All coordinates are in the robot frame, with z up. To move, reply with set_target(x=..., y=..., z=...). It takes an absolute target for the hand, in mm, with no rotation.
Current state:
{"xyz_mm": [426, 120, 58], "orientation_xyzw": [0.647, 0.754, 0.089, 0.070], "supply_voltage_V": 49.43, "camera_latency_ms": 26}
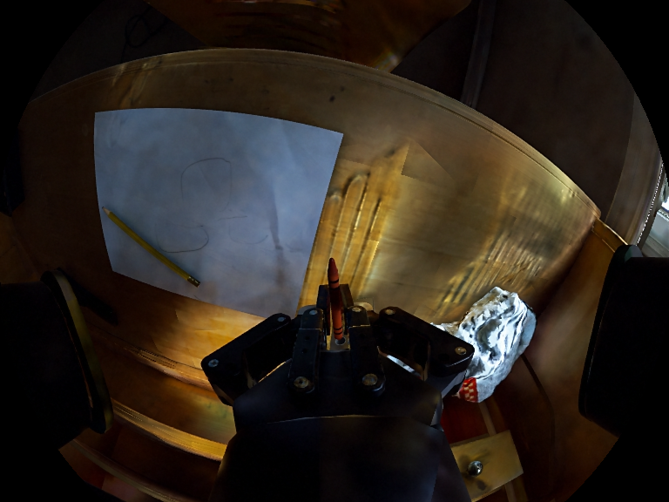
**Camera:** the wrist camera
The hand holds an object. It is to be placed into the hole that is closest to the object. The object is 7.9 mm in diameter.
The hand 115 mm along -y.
set_target(x=426, y=5, z=58)
